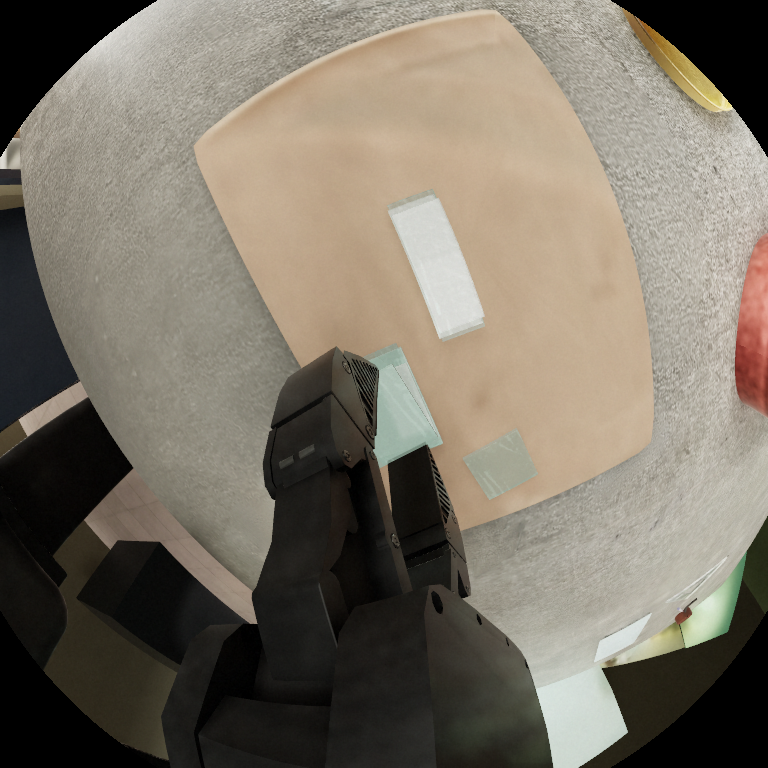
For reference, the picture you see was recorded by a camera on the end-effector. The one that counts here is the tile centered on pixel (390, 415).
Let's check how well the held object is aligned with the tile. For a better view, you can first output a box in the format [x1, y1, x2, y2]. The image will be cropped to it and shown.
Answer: [310, 310, 490, 490]
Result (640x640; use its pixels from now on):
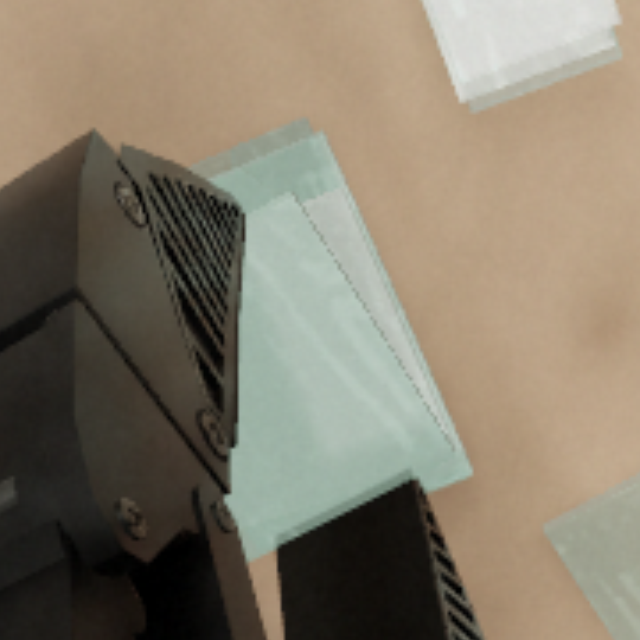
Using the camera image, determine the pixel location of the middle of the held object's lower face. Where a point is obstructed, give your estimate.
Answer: (259, 391)
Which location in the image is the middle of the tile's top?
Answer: (286, 376)
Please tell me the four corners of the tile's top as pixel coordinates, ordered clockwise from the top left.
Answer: (101, 290), (343, 190), (458, 454), (236, 533)
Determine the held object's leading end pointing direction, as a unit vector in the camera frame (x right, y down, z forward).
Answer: [-0.02, -0.38, 0.93]
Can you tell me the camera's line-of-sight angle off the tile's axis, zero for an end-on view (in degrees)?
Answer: 28
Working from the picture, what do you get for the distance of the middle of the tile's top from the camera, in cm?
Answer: 19.2 cm
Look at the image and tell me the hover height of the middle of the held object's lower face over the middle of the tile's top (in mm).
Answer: 14.3
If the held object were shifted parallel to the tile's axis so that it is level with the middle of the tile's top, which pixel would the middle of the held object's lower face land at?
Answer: (263, 351)
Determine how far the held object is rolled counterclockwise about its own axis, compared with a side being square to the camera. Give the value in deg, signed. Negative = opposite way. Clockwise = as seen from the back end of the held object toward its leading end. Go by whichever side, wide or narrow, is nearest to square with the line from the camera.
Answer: 30
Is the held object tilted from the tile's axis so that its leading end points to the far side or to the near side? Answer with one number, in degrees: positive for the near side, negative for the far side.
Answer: 0
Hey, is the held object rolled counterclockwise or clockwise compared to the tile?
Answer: counterclockwise
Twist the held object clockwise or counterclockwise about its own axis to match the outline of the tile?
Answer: clockwise
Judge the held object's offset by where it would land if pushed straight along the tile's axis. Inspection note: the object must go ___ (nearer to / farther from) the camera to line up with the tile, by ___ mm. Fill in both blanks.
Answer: Farther from, 4.6 mm
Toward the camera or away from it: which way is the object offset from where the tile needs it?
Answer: Toward
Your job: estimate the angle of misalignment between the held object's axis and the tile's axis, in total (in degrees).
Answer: 3
